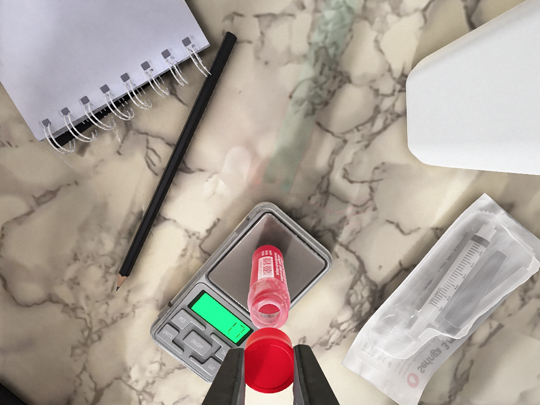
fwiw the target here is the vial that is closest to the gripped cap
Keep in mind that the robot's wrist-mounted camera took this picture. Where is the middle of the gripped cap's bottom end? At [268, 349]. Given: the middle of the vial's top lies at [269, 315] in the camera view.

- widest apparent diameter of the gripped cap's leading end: 48 px
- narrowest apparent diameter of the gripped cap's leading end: 44 px
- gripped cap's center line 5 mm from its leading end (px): [269, 358]
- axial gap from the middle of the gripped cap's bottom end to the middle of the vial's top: 20.7 mm
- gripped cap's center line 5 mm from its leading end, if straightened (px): [269, 359]
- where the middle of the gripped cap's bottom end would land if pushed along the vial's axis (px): [268, 314]
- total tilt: 3 degrees
